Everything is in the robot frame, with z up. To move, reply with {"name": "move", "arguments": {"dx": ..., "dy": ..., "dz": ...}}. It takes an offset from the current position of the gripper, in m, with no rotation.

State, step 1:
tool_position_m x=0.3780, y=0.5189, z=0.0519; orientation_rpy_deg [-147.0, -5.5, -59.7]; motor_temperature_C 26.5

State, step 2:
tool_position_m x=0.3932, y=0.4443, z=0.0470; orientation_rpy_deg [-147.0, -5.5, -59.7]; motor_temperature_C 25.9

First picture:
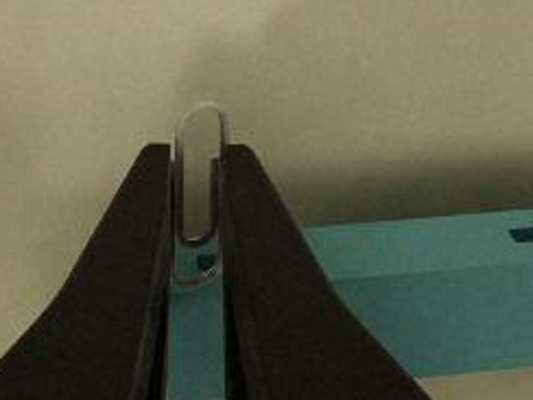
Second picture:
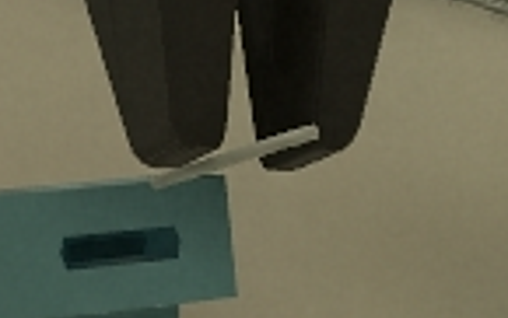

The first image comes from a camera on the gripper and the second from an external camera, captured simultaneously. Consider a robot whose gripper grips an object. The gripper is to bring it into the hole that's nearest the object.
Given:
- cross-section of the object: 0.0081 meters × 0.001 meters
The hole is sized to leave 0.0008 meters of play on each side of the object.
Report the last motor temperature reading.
25.9 C

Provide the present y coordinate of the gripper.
0.4443
